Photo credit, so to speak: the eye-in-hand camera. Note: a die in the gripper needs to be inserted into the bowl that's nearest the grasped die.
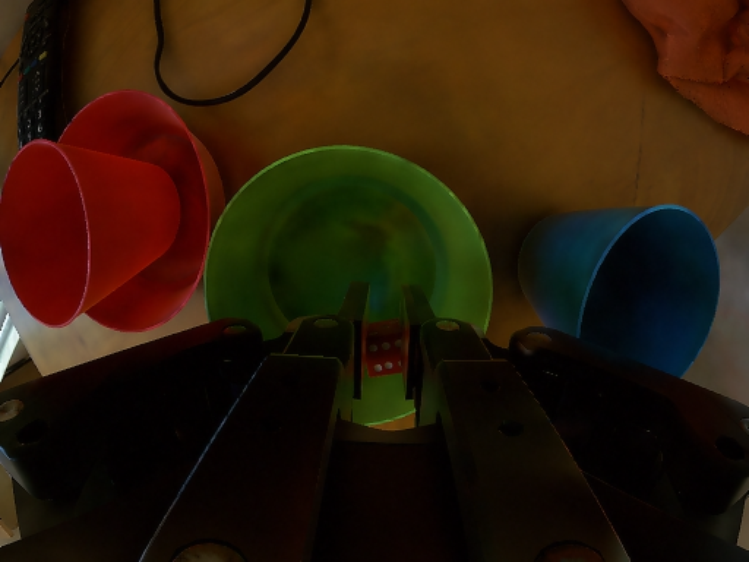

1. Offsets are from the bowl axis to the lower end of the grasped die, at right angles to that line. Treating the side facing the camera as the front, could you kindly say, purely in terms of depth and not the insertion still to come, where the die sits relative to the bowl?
Behind it

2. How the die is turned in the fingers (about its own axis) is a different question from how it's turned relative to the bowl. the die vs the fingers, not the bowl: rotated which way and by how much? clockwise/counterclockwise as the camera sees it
counterclockwise, 13°

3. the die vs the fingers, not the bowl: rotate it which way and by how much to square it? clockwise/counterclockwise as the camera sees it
clockwise, 13°

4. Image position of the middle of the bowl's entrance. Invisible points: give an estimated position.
[340, 303]

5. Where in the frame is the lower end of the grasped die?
[386, 338]

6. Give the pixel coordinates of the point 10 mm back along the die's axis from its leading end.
[386, 350]

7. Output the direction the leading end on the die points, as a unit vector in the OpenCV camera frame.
[0.04, -0.25, 0.97]

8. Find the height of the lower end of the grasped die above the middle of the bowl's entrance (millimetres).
14.5 mm

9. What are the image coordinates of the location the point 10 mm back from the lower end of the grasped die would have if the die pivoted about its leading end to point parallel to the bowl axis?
[386, 350]

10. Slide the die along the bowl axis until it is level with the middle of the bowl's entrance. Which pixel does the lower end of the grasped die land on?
[386, 323]

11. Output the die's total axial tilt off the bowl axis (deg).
0°
